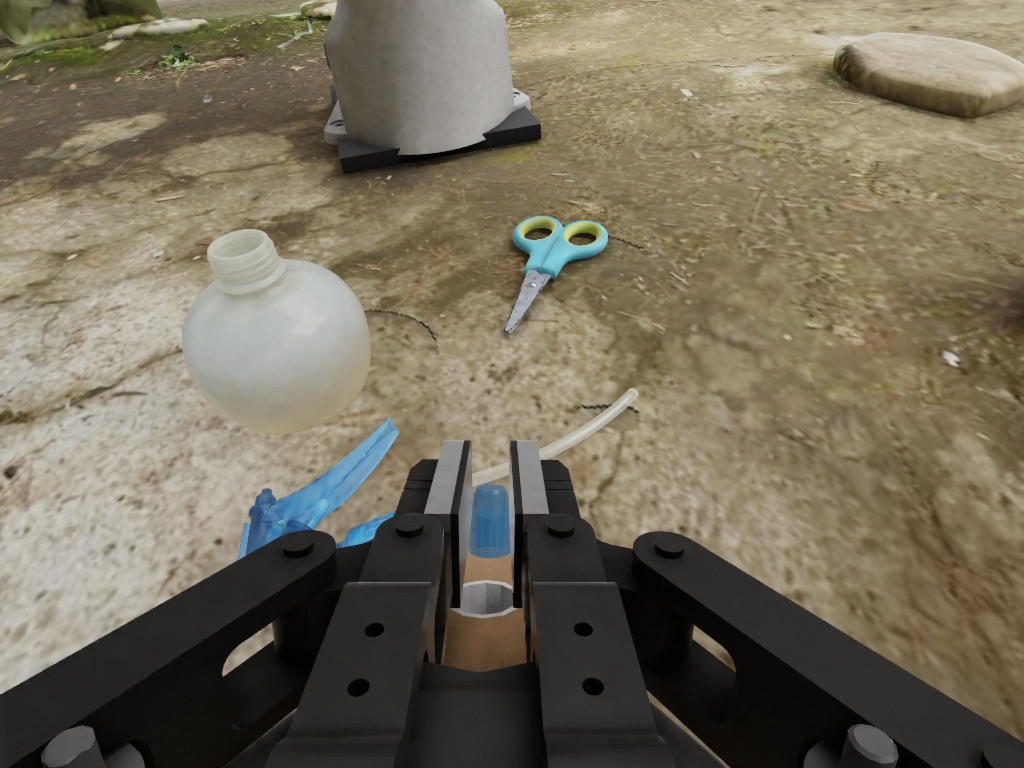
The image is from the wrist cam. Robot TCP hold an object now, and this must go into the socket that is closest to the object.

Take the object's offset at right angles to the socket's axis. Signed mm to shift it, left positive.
1.6 mm

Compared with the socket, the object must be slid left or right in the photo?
Left

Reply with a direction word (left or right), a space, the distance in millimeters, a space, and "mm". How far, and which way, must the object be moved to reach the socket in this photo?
left 1.6 mm

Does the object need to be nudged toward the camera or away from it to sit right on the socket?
Away from it

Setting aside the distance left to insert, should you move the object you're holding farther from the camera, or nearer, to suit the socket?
Farther

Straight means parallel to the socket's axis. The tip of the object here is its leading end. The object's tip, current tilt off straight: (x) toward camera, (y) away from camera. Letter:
x

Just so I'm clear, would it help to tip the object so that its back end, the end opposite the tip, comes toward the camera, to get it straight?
Yes
